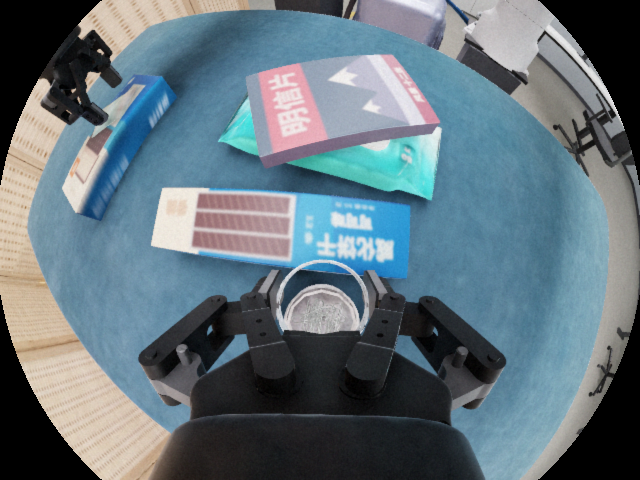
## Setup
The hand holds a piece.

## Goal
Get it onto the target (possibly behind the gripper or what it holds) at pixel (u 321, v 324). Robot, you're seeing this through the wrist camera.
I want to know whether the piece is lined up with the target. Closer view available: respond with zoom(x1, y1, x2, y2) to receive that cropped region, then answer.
zoom(240, 220, 410, 390)
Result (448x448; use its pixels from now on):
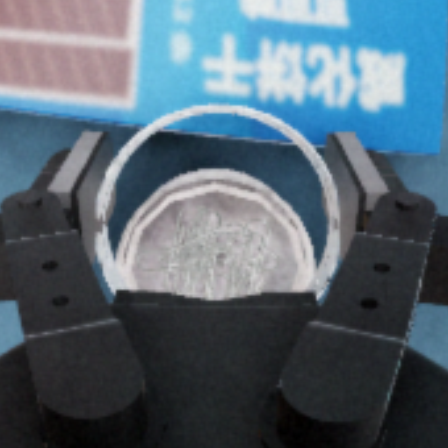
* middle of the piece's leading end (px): (218, 223)
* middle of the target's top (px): (215, 276)
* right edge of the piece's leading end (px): (329, 221)
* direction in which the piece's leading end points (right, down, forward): [0.01, 0.19, 0.98]
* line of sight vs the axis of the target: 13°
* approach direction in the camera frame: [0.00, 0.15, 0.99]
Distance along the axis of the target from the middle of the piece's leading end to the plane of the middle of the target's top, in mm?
Can't tell exactly from nearly end-on: about 4 to 21 mm. A look from the side would settle it.
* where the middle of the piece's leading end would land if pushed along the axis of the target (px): (217, 218)
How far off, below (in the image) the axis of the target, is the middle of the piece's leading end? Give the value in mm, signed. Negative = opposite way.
-16.2
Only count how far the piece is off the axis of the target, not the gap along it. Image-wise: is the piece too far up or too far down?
Too far up
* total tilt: 2°
